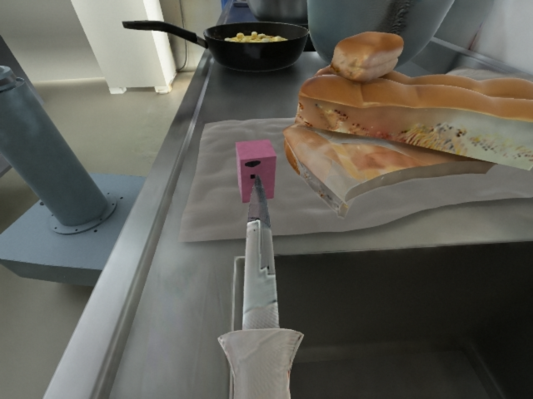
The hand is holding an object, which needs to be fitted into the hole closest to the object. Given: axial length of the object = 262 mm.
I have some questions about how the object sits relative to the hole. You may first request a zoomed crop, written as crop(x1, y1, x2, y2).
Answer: crop(210, 120, 310, 220)
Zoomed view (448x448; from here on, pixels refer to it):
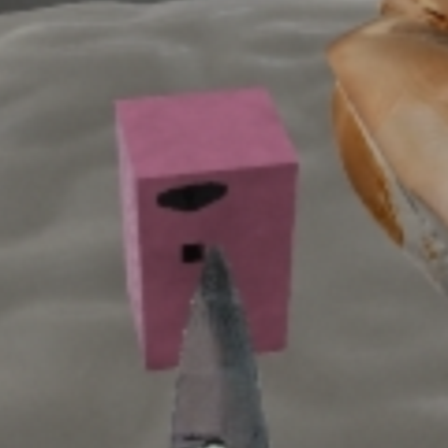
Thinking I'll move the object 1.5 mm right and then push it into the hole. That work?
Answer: Not yet. That move goes the wrong way. Tilt the object's rear end 10 degrees right and 6 degrees farther from the camera, pivoting on its leading end. Move the object 1.5 mm left. Then push it straight in.
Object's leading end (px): (215, 248)
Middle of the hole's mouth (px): (192, 198)
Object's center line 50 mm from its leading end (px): (218, 410)
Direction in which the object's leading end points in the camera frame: [-0.04, -0.64, 0.76]
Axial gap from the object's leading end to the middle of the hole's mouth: 18.5 mm
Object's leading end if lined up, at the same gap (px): (208, 249)
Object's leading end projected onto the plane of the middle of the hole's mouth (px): (199, 197)
